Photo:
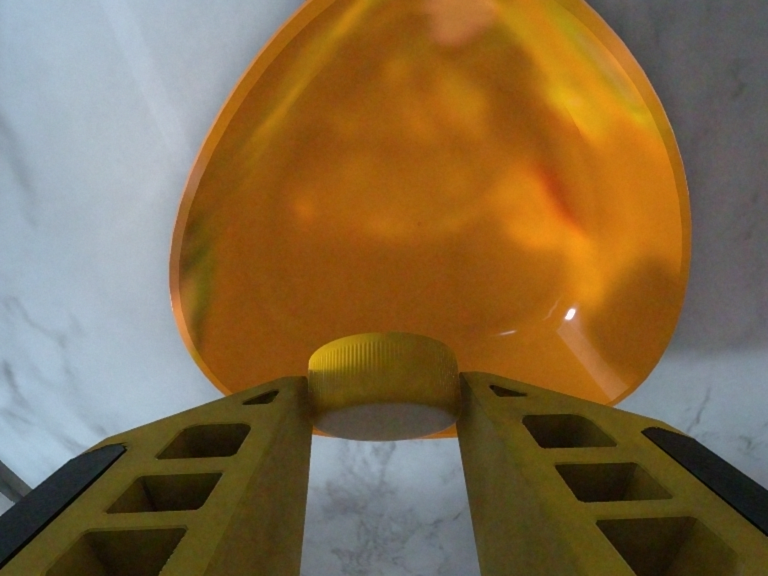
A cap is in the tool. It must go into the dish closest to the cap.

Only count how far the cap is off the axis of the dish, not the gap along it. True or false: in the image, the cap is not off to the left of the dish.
False
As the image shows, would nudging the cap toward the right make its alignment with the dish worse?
No
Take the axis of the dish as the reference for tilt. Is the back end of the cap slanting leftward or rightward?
It slants leftward.
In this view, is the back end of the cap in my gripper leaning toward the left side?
Yes
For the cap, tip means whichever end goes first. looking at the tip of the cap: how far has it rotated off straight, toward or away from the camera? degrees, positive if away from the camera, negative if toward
-23°
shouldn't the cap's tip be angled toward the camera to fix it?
no
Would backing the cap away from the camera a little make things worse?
Yes
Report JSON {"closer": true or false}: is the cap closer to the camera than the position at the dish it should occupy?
{"closer": false}
